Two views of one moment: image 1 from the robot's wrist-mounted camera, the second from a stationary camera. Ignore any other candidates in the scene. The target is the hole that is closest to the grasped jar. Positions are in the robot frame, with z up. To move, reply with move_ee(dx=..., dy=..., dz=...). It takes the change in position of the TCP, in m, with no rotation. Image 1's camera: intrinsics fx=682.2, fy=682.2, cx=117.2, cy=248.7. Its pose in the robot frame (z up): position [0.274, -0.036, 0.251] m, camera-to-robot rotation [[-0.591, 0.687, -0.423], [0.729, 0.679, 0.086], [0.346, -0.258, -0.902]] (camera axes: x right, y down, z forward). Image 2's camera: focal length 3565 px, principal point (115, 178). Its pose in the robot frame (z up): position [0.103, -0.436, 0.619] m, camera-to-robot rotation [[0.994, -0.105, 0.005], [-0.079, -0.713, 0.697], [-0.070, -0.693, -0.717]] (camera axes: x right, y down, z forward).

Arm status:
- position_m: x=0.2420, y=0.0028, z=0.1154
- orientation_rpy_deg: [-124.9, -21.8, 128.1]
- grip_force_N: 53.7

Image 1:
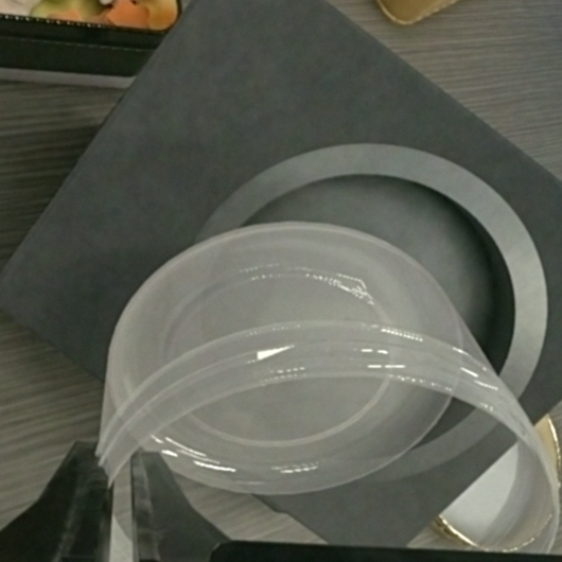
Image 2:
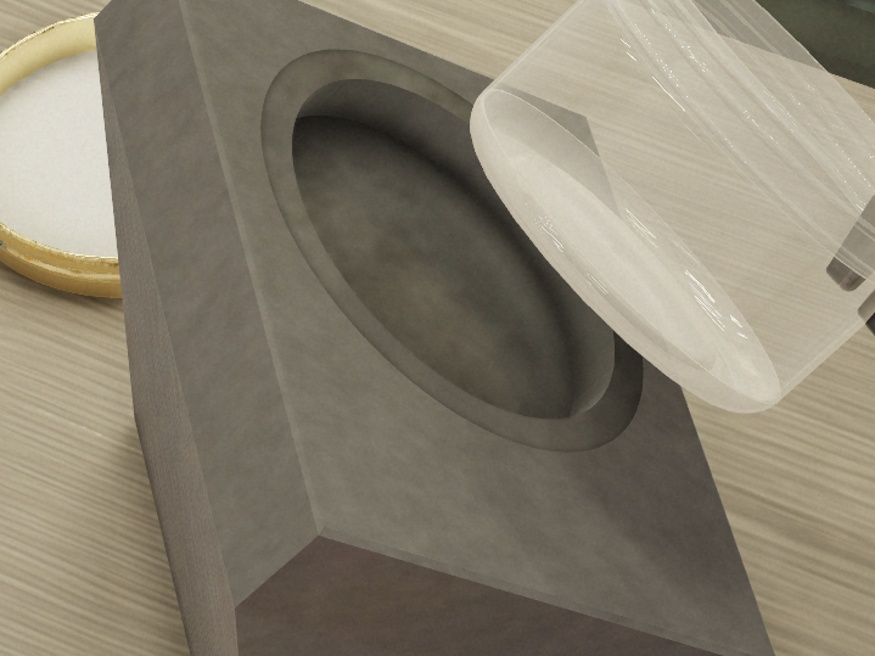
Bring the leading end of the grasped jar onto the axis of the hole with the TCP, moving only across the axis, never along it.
move_ee(dx=-0.0123, dy=0.0158, dz=0.0105)
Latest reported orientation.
[-124.9, -21.8, 128.1]
